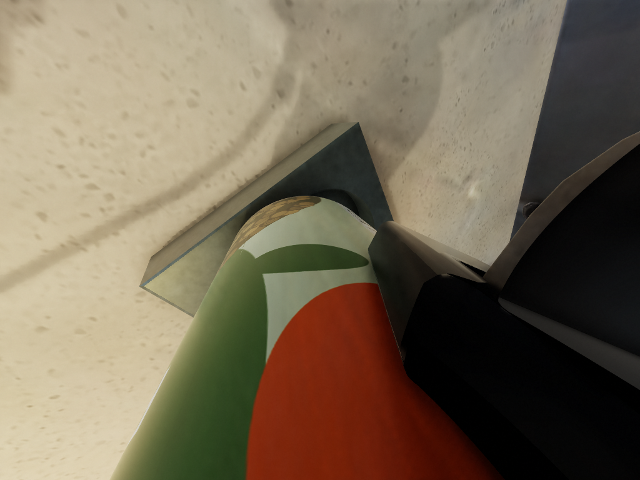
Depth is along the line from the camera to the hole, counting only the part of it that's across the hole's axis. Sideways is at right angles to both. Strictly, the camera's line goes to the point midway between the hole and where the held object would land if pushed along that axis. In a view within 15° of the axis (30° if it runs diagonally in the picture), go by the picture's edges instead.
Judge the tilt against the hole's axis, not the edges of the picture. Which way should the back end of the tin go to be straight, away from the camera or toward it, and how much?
Away from the camera, 13 degrees.

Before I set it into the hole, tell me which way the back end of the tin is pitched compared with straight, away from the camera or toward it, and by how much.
Toward the camera by 13°

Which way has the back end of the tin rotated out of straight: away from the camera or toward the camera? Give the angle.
Toward the camera, 13°

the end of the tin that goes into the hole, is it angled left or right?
right

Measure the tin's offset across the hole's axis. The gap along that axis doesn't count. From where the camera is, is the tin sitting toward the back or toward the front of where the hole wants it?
front

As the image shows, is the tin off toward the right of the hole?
No

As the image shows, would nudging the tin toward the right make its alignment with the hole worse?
No

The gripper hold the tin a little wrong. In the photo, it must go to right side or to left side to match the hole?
Right side
